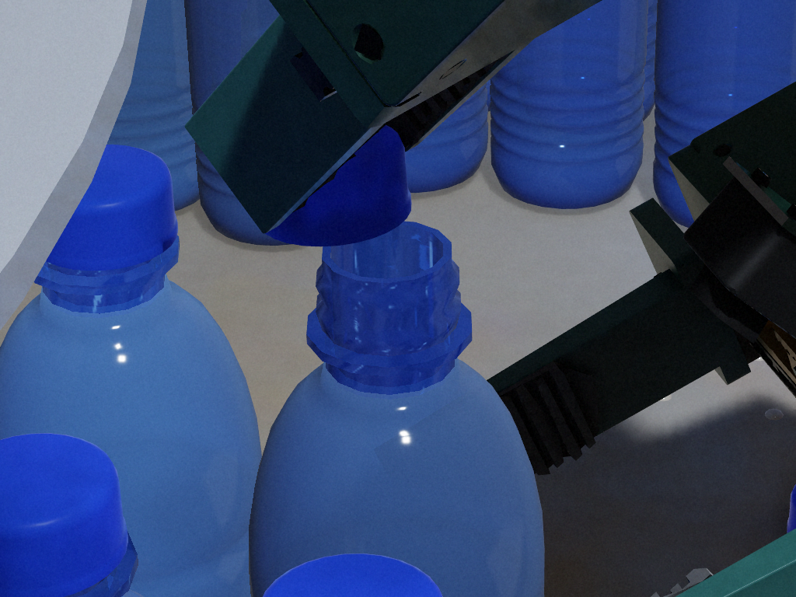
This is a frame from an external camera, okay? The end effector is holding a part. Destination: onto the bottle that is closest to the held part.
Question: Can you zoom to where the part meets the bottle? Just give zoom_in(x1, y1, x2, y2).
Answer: zoom_in(160, 20, 560, 420)
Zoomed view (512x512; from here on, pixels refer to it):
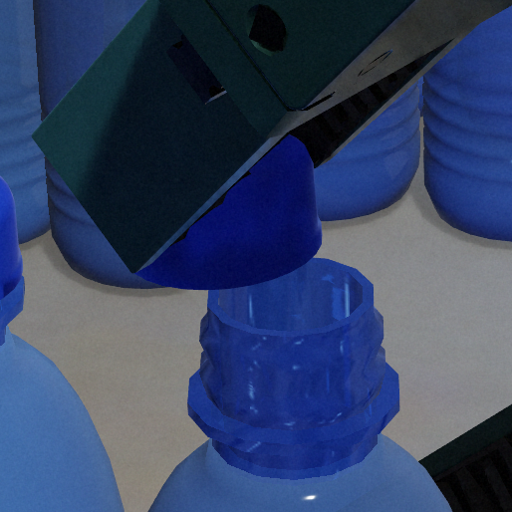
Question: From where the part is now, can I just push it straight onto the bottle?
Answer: No. Swing the part's back end 3.0° right and 2.2° towards the camera, pivoting on its lower end. Shift the part 9 mm right and 11 mm towards the camera. Then guide it straight on.
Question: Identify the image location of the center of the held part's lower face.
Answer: (222, 245)
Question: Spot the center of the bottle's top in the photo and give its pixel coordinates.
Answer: (290, 295)
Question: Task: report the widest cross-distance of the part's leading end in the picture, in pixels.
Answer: 198
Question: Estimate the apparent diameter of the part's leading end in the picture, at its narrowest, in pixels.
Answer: 84
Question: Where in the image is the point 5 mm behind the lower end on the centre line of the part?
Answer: (219, 214)
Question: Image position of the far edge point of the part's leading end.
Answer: (222, 203)
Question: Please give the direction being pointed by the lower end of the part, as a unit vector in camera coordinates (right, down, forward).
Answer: [0.08, 0.88, 0.46]
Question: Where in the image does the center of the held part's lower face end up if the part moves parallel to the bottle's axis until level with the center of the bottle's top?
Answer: (223, 262)
